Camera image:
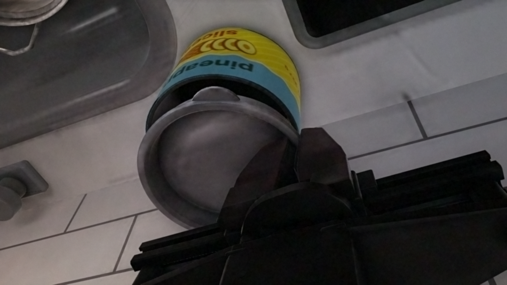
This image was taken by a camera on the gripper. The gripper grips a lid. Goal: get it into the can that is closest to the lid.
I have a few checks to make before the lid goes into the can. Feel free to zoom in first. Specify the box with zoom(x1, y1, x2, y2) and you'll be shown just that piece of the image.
zoom(110, 0, 380, 270)
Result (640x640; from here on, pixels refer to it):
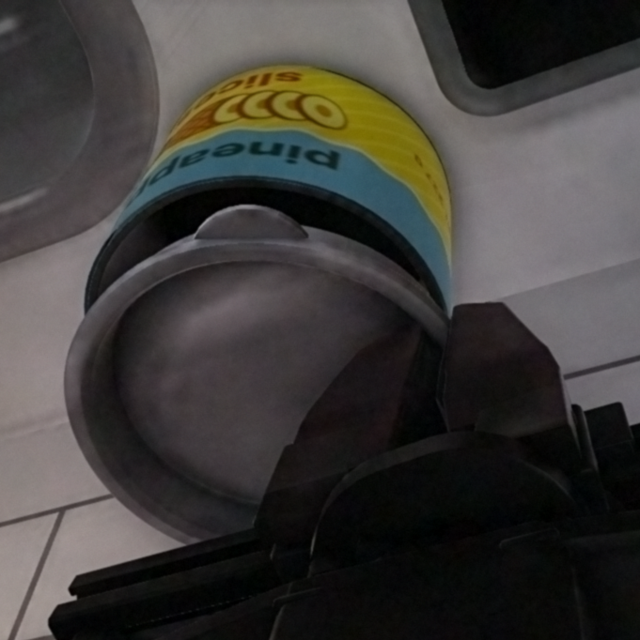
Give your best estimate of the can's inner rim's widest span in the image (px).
349
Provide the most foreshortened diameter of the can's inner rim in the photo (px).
278
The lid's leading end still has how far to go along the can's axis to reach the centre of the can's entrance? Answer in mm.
9.1 mm
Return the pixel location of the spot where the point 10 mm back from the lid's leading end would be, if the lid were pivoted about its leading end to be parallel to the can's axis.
(271, 417)
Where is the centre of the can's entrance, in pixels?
(265, 344)
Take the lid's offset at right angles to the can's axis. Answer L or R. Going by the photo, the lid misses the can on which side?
R
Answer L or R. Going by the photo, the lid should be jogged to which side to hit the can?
L
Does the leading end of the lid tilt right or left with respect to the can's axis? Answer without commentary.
left
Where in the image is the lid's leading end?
(280, 378)
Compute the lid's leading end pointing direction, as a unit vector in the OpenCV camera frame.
[0.06, -0.58, 0.81]
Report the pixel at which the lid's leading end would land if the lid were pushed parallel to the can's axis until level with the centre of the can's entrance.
(287, 346)
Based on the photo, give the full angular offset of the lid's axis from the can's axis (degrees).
2
